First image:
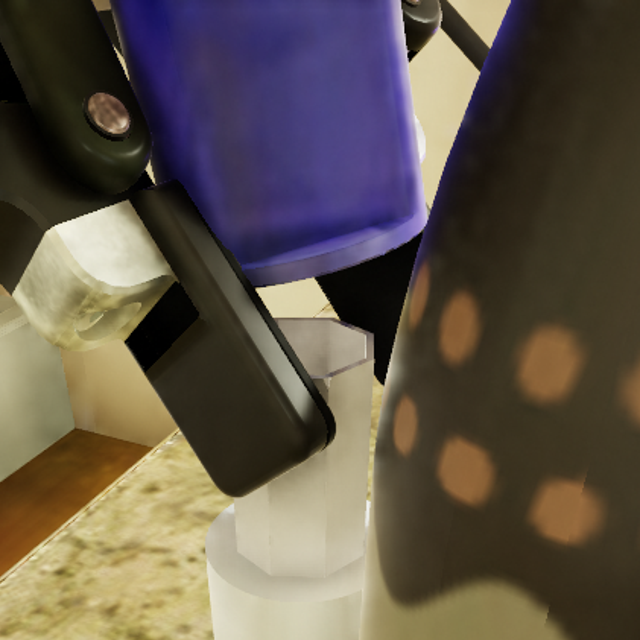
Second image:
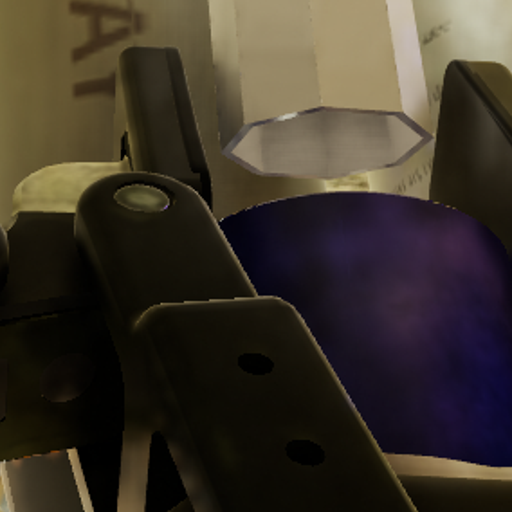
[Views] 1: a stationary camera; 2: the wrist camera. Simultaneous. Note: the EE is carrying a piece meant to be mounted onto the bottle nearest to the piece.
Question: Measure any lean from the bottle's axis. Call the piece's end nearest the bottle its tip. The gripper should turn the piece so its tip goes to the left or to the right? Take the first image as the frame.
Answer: So the tip goes to the left.

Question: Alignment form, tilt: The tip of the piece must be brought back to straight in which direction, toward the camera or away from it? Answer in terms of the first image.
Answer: The tip must be brought back 5° away from the camera.

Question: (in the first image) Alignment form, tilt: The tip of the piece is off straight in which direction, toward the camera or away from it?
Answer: The tip is off straight by 5° toward the camera.
